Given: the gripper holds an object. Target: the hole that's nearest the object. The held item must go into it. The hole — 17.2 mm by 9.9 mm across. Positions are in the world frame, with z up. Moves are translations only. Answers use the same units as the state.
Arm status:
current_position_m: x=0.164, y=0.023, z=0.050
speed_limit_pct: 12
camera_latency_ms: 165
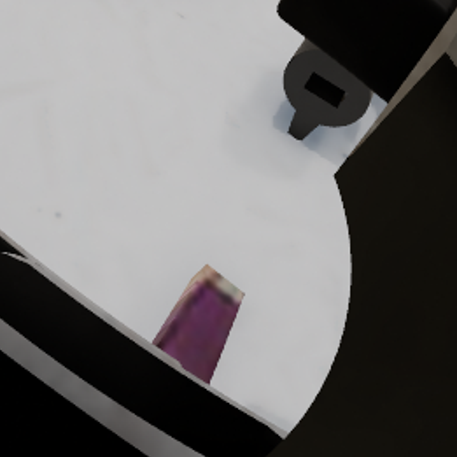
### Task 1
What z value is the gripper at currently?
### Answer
0.050 m
